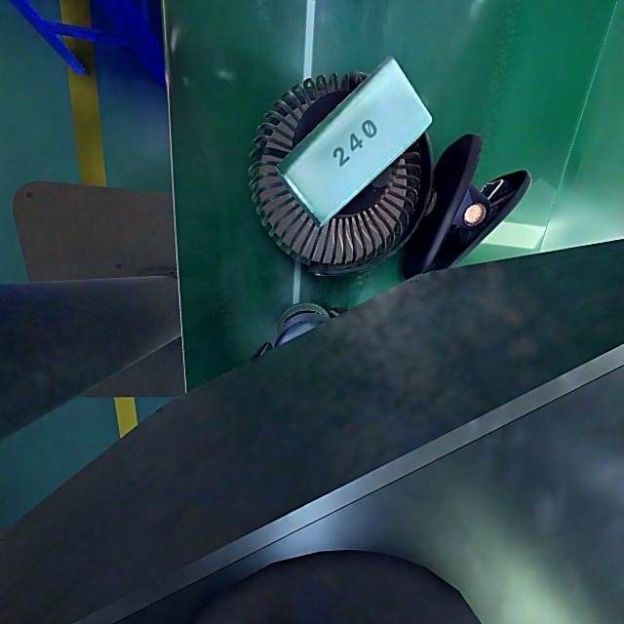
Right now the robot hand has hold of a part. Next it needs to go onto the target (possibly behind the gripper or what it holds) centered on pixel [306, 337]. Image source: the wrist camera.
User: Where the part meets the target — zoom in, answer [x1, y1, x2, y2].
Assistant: [240, 270, 350, 380]
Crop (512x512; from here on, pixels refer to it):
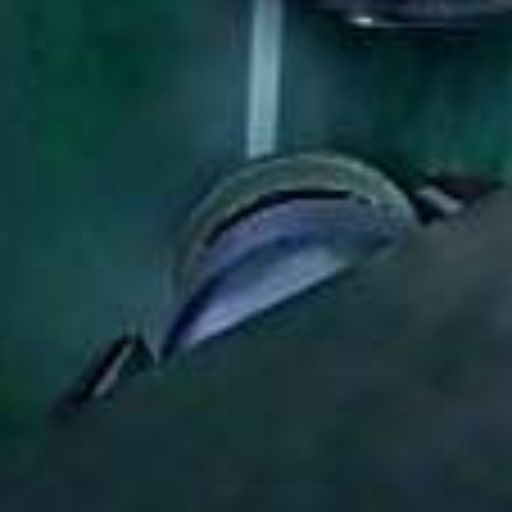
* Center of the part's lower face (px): [322, 349]
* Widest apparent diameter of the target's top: 271 px
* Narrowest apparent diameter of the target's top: 253 px
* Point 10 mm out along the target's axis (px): [314, 329]
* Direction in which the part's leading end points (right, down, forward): [-0.13, -0.26, 0.96]
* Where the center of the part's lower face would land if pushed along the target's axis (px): [315, 317]

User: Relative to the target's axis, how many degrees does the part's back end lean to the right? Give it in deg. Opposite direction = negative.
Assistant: 1

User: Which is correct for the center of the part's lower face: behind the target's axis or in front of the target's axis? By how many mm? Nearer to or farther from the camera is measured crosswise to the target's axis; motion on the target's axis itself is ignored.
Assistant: Behind, 1.3 mm

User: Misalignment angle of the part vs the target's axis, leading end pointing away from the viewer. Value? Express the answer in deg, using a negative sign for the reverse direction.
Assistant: -3

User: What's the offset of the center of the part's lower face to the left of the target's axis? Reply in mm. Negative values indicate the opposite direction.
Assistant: -0.6
